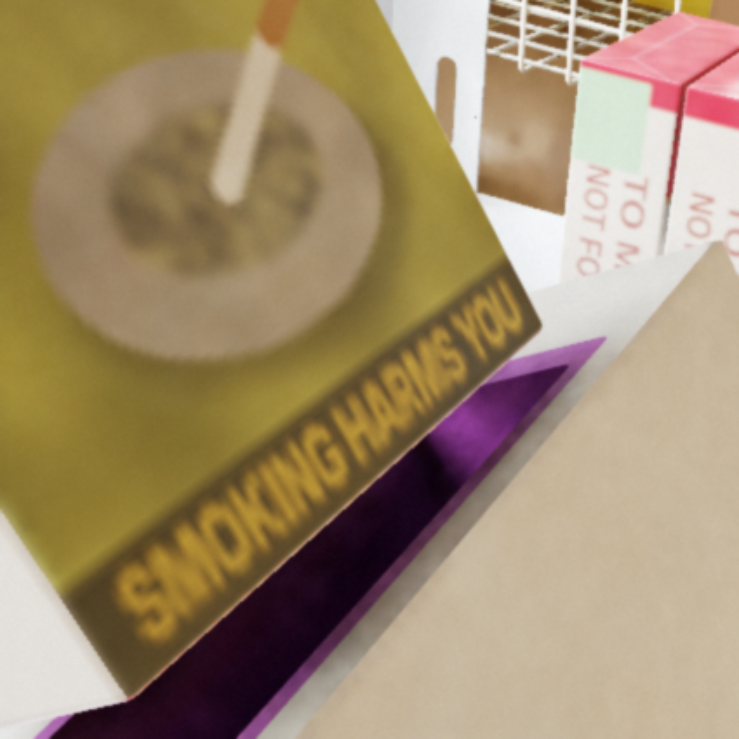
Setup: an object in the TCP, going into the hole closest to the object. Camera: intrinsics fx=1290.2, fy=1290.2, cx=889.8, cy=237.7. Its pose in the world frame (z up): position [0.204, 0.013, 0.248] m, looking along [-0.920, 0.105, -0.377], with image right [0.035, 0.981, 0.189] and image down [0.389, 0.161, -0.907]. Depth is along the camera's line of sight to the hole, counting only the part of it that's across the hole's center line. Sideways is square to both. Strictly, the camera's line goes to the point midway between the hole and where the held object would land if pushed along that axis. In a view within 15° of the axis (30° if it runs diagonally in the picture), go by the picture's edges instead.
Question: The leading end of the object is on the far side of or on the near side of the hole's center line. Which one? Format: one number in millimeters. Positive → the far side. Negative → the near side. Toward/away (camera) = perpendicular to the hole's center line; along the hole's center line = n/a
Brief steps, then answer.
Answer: Leading end at (289,501), hole at (325,546)
Gap along the axis ≈ 7.0 mm
Pushed straight in, it lands at (330,566)
Its miss has a component of 19.1 px to the near side
Scale that way ≈ 3.88 px/mm
Offset = 19.1 / 3.88 = 4.9 mm
So: -4.9

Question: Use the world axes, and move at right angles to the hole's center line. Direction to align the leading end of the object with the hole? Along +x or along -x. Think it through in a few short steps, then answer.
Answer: Move right ≈ 0.5 mm, along [-0.57, 0.71, 0.41]
Move to the far side ≈ 4.9 mm, along [-0.82, -0.46, -0.34]
x: 0.5 × -0.57 + 4.9 × -0.82 = -4.3 mm
So: -x

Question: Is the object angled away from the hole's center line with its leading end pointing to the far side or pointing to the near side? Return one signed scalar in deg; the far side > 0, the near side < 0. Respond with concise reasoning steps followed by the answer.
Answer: If it were straight, the object would be seen about 73° from end-on
It's seen about 76° from end-on
Its tail end leans 76 - 73 = 3° to the far side, so its leading end points to the near side
So: -3

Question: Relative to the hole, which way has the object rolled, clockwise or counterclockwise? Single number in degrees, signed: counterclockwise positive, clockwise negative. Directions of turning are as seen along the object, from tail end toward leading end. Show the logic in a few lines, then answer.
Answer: Across its leading end, its midline runs from (12,733) to (463,355)
Matched to the hole, that would run from (6,734) to (468,353)
So it's rolled about 1° counterclockwise
So: 1

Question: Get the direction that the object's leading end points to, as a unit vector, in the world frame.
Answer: [0.12, 0.54, -0.83]

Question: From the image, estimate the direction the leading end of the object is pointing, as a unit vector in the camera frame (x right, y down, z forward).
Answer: [0.38, 0.89, 0.26]

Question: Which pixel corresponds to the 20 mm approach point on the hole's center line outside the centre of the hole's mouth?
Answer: (208,359)
